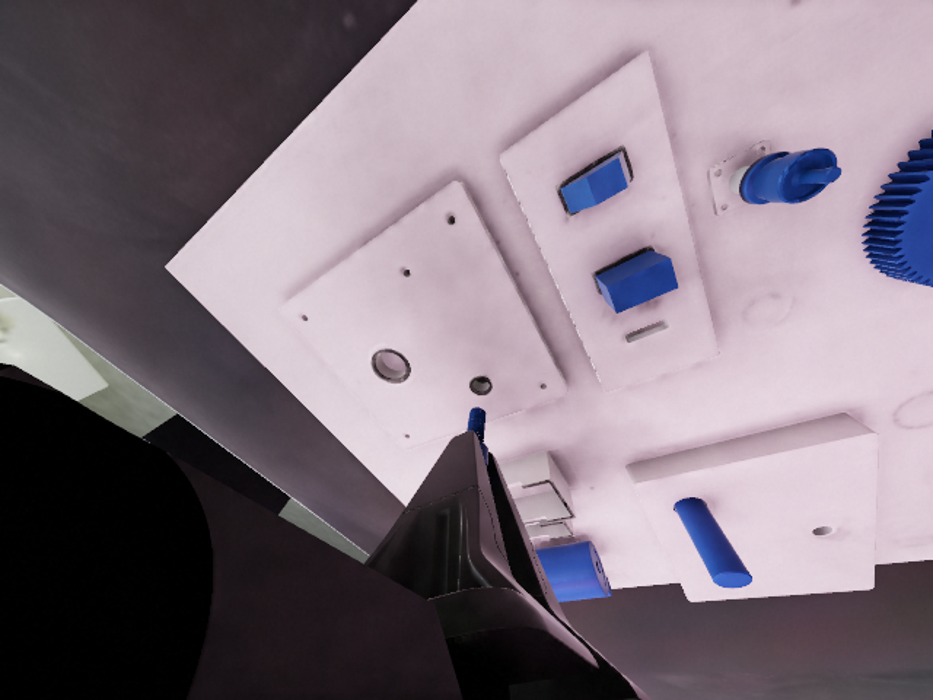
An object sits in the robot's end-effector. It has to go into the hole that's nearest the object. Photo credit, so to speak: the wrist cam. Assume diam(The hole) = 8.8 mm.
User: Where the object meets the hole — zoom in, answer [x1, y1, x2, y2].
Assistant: [410, 320, 560, 470]
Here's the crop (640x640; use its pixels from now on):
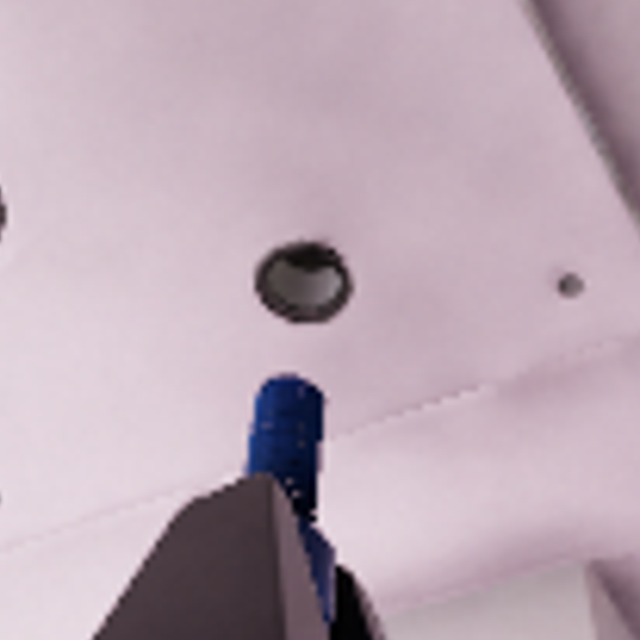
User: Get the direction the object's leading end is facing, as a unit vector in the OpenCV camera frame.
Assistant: [0.12, -0.58, 0.81]
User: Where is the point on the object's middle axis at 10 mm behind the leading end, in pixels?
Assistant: [282, 467]
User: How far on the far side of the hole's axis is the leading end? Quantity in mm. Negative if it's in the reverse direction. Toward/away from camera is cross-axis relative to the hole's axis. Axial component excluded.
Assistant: +4
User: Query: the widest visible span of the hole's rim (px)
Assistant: 71 px
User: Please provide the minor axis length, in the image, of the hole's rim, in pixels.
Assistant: 57 px
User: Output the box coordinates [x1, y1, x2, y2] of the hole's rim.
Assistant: [268, 253, 338, 311]
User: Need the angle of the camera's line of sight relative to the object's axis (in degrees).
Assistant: 48.5 degrees
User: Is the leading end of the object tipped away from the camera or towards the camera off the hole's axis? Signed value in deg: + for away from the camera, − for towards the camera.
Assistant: -6.6
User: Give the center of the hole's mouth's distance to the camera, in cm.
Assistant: 15.0 cm
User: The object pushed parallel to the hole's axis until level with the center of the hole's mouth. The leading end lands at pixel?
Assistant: [303, 307]
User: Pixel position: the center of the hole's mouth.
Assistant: [303, 283]
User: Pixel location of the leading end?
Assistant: [291, 397]
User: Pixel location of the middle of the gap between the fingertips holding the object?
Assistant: [255, 536]
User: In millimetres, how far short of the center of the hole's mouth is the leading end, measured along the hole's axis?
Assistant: 17 mm
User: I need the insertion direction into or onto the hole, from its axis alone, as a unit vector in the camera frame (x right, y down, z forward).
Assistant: [0.13, -0.48, 0.87]
